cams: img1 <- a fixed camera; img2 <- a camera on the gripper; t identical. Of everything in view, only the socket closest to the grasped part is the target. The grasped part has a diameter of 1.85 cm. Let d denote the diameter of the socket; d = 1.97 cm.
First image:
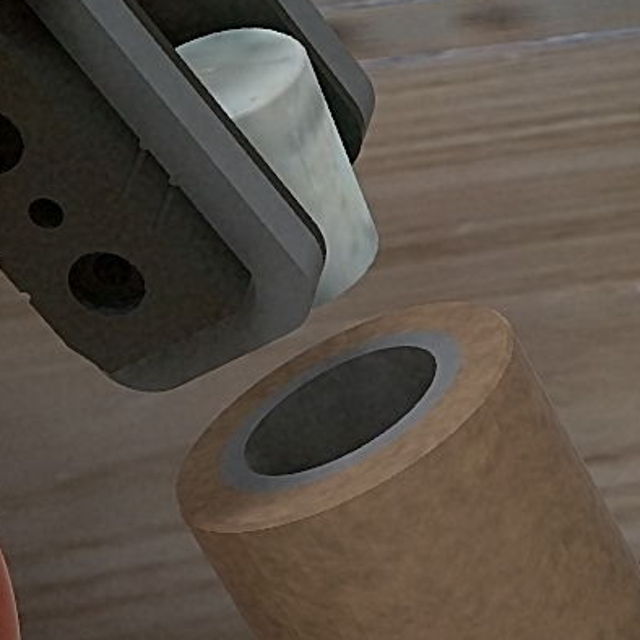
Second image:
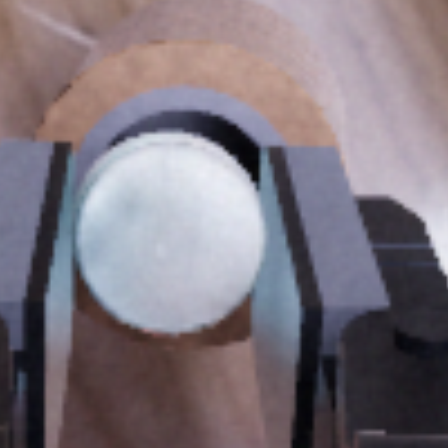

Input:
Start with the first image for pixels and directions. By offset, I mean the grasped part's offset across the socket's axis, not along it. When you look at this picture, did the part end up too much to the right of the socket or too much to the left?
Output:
right
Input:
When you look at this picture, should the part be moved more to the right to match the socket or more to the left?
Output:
left
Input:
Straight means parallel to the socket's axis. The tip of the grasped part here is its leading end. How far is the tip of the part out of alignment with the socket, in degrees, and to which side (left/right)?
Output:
9 degrees, left
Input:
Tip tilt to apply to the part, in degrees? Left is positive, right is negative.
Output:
-9°
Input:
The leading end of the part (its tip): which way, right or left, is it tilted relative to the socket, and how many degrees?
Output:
Left, 9°
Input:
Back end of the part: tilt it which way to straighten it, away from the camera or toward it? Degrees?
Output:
Away from the camera, 12°
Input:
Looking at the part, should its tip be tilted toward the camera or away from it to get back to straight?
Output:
toward
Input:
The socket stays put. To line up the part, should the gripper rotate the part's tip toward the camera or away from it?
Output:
Rotate the tip 12° toward the camera.
